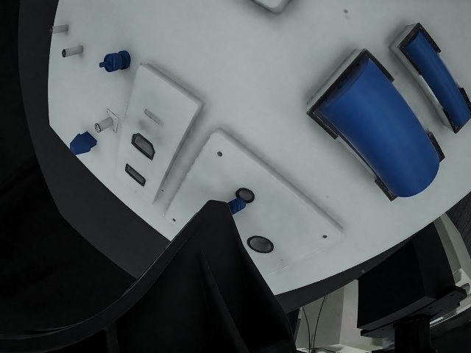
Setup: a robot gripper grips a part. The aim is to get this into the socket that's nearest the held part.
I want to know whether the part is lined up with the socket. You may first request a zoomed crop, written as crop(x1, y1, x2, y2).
crop(190, 150, 290, 250)
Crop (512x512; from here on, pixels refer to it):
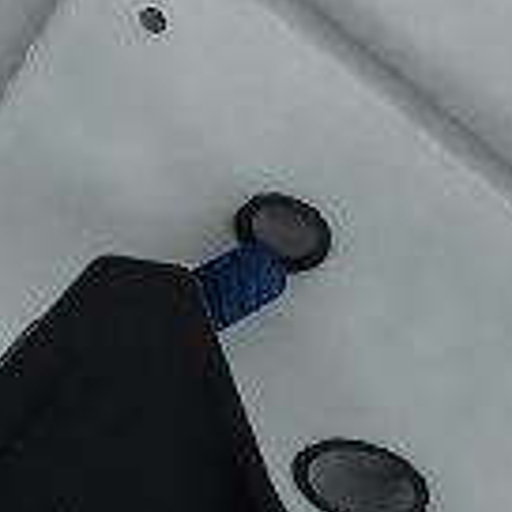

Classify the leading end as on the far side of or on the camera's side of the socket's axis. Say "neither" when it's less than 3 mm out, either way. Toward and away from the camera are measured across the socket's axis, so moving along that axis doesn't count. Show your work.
Leading end at [260, 271], socket at [282, 234]
Gap along the axis ≈ 3.3 mm
Pushed straight in, it lands at [268, 255]
Its miss has a component of 25.2 px away from the camera
Scale that way ≈ 5.69 px/mm
Offset = 25.2 / 5.69 = 4.4 mm
=> Far side

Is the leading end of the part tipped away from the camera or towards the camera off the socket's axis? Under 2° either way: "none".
Away

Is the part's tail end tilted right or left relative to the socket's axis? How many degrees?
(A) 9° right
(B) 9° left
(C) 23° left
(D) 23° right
C

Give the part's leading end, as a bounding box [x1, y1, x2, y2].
[235, 241, 286, 301]

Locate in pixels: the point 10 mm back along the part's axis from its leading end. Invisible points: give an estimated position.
[210, 296]

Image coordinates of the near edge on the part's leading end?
[273, 249]

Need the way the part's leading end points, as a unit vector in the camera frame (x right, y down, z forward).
[0.62, -0.20, 0.76]

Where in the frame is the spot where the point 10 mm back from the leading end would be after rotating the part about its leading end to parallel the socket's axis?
[233, 323]

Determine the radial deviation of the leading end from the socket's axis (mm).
4.5
